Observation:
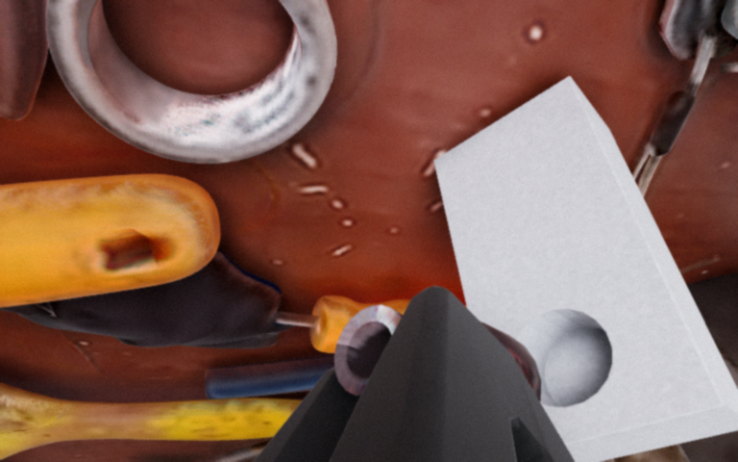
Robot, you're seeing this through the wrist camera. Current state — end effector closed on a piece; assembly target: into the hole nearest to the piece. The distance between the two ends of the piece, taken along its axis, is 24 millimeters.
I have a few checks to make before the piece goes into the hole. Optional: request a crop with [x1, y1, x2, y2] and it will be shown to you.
[288, 12, 738, 462]
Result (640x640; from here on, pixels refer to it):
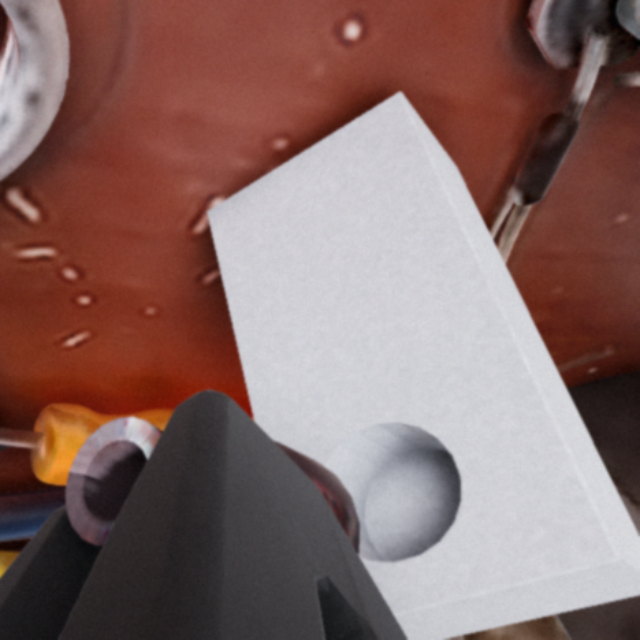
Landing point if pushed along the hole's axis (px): [413, 582]
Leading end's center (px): [283, 539]
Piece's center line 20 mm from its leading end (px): [156, 491]

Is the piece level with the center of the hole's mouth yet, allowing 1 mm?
No
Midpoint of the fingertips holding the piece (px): [181, 494]

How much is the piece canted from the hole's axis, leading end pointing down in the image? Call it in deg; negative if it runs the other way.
1
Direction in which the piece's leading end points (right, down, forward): [0.64, 0.38, 0.66]

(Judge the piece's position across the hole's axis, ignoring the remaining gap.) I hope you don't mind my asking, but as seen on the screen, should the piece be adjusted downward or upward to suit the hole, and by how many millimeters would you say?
Upward, 9.2 mm

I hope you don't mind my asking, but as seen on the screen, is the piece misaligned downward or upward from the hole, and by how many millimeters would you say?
Downward, 9.2 mm
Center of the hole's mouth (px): [385, 490]
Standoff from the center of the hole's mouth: 30.8 mm

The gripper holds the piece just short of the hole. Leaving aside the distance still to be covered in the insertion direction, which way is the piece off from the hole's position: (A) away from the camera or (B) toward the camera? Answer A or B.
B
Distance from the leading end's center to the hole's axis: 11.6 mm
